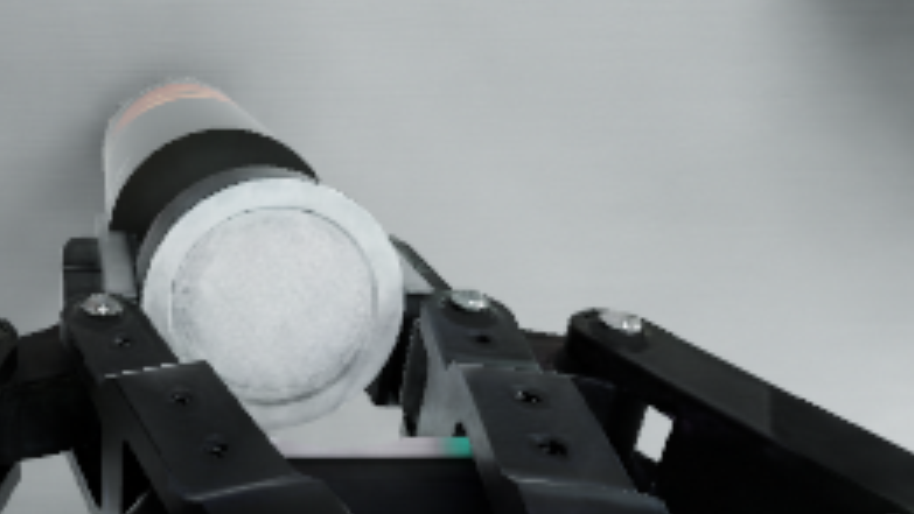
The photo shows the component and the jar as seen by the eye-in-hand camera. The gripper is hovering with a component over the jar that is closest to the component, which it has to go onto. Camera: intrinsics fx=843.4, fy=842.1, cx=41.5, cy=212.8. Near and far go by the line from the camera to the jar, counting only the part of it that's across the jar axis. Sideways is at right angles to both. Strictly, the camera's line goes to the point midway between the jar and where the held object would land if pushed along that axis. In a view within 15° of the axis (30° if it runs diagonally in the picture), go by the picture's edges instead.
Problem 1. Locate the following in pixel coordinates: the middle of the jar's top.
(220, 238)
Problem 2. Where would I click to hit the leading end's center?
(253, 284)
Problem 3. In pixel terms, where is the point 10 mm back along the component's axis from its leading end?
(268, 303)
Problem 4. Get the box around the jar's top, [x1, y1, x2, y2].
[108, 127, 334, 343]
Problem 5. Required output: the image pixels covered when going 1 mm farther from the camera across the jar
5.3
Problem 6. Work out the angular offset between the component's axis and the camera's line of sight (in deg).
21 degrees
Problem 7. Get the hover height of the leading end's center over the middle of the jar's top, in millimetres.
11 mm
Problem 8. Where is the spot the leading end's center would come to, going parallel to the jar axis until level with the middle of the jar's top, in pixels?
(241, 263)
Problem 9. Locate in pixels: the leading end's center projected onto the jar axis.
(229, 258)
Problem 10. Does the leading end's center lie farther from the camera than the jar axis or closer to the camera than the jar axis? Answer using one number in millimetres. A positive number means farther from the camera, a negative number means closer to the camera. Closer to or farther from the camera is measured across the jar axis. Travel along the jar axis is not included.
6
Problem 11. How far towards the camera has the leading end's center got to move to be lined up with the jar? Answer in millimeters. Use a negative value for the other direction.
6
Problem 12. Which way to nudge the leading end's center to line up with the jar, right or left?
left
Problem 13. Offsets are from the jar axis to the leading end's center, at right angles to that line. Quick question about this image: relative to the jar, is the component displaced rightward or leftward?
It's displaced rightward.
